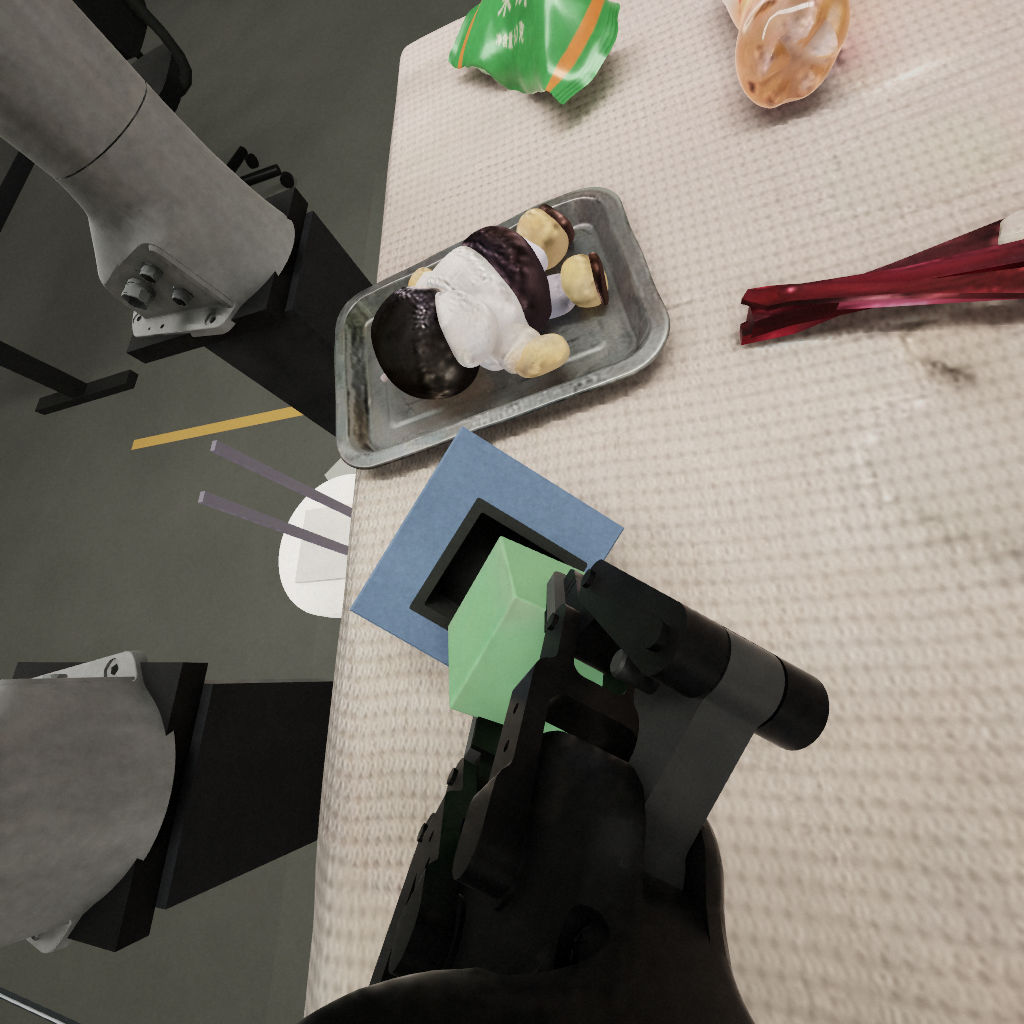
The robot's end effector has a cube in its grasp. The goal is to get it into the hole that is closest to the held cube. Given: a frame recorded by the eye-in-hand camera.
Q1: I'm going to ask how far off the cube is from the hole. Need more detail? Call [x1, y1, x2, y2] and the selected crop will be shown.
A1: [290, 380, 670, 760]
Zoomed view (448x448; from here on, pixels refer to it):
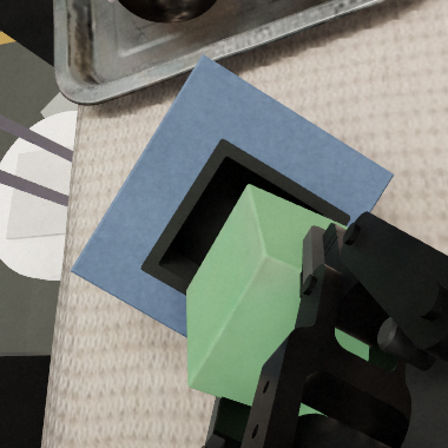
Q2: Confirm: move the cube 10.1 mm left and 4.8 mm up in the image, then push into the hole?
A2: No. Tilt the cube's back end 3 degrees left and 17 degrees up in the image, pivoting on its leading end. Turn it 5 degrees clockwise, as seen from its back end. Then make that move, and guide it straight in.
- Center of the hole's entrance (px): (246, 242)
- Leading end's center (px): (274, 262)
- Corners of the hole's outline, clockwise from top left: (225, 154), (334, 221), (267, 328), (157, 264)
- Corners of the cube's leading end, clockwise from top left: (247, 181), (363, 233), (298, 332), (185, 290)
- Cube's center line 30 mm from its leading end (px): (287, 311)
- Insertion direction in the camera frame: [-0.06, -0.07, 1.00]
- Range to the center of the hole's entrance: 21.8 cm
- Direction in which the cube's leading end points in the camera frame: [-0.12, -0.36, 0.93]
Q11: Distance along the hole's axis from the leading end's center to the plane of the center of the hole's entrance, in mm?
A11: Can't tell exactly when looking along the axis: probably 3 to 26 mm. A look from the side would help.
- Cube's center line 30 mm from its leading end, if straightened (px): (282, 286)
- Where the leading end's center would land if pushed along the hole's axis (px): (272, 254)
